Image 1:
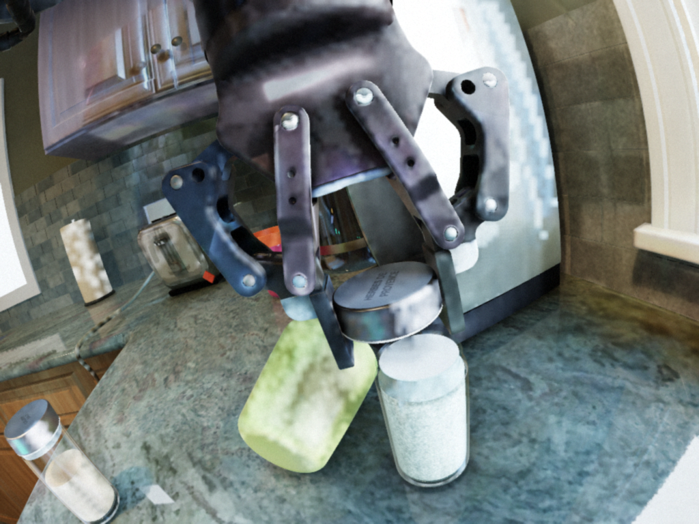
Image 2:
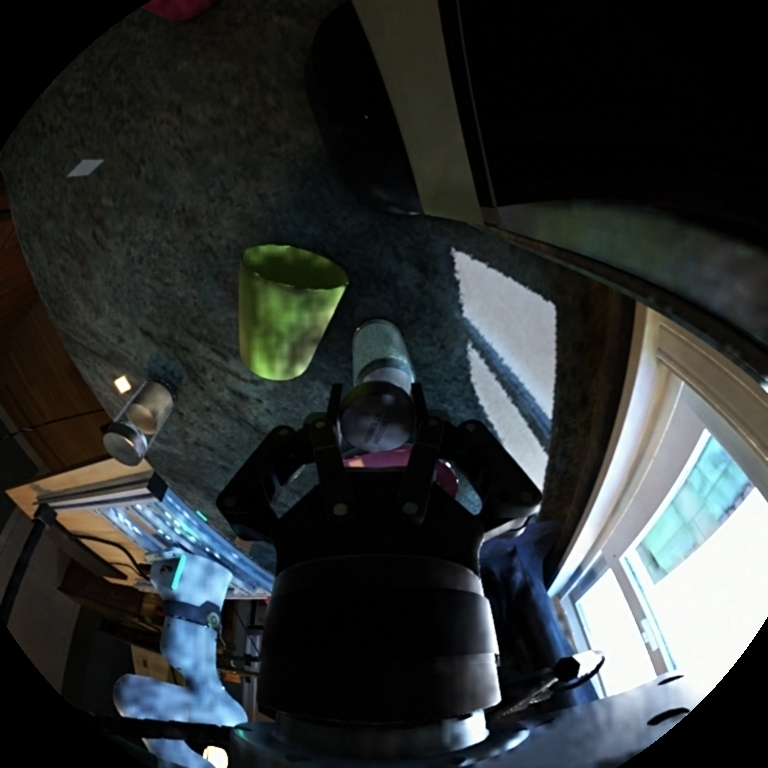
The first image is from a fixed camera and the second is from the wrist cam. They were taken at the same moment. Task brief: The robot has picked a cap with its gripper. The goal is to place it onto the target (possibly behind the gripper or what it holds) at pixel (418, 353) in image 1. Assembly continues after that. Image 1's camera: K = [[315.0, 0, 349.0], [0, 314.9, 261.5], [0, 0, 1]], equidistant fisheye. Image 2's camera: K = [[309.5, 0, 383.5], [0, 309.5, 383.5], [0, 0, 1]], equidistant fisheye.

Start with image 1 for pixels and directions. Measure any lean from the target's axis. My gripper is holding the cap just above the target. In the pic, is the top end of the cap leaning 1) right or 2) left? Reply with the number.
2

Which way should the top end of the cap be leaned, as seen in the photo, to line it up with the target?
Right

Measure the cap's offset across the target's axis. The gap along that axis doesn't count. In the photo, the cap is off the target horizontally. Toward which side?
The left side

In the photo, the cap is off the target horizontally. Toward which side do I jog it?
The right side

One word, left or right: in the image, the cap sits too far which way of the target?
left

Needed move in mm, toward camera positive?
1.3 mm

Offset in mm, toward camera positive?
-1.3 mm

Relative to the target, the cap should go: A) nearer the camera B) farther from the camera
A
